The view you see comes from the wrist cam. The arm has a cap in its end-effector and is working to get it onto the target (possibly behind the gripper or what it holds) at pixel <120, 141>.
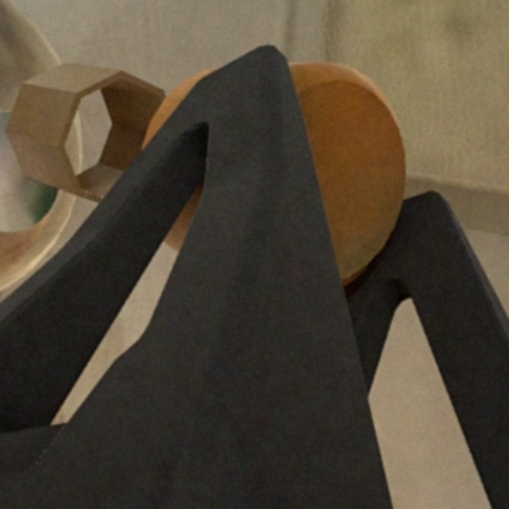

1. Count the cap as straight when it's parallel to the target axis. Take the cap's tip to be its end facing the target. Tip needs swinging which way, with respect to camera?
Toward the camera.
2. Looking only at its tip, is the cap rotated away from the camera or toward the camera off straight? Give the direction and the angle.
Away from the camera, 4°
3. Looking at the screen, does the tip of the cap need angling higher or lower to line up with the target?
Higher
